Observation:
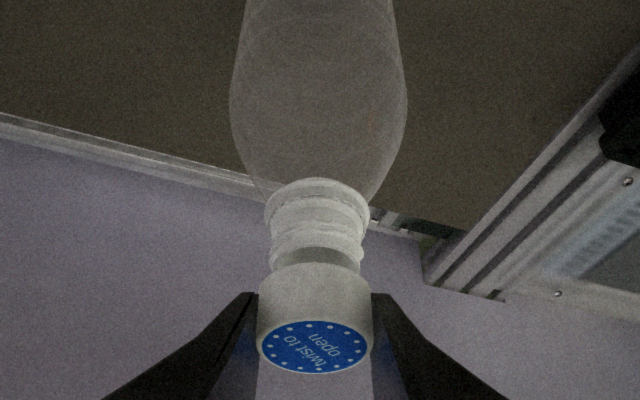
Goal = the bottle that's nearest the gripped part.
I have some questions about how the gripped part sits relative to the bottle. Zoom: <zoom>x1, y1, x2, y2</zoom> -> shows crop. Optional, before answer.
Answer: <zoom>220, 190, 410, 380</zoom>
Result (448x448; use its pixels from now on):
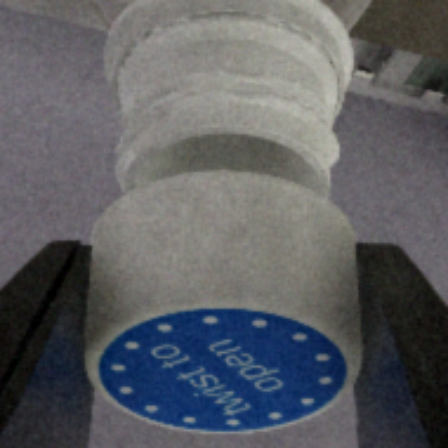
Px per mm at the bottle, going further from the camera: 4.8
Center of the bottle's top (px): (226, 191)

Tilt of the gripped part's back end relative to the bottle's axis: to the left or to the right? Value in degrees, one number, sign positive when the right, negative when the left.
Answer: 0
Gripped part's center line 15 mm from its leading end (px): (222, 369)
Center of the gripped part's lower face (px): (223, 250)
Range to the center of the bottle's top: 16.0 cm

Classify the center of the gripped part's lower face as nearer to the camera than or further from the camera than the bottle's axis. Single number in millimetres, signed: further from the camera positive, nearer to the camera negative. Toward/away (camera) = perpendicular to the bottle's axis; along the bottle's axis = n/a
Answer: -2
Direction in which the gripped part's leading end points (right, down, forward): [0.00, -0.73, 0.69]
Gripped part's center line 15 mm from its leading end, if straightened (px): (221, 371)
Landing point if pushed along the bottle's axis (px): (225, 181)
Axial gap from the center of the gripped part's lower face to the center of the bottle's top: 10 mm
